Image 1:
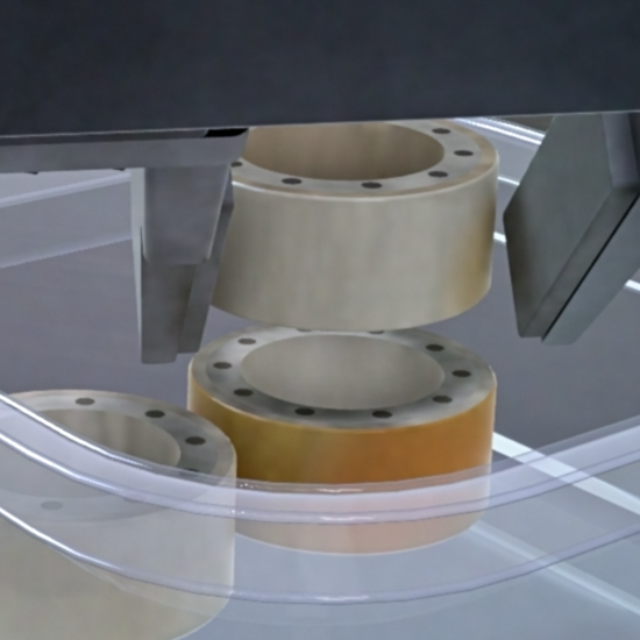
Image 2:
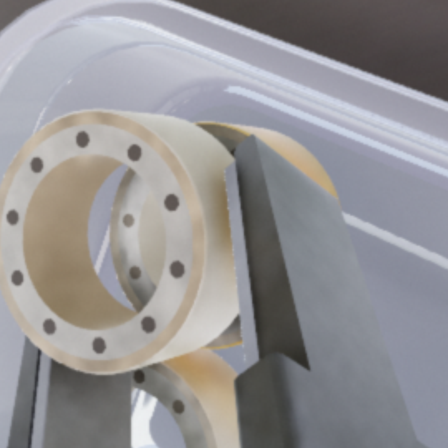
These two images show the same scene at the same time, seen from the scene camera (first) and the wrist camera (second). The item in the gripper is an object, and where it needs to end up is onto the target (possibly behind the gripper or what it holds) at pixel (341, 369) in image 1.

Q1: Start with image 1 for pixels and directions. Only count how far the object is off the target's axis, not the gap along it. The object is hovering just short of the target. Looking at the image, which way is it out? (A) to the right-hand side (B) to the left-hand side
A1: B
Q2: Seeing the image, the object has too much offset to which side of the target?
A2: The left
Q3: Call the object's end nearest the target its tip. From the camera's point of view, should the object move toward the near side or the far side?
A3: Toward the near side.
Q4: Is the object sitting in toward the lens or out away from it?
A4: out
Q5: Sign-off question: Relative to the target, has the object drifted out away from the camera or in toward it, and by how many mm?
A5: Out away from the camera, 1.1 mm
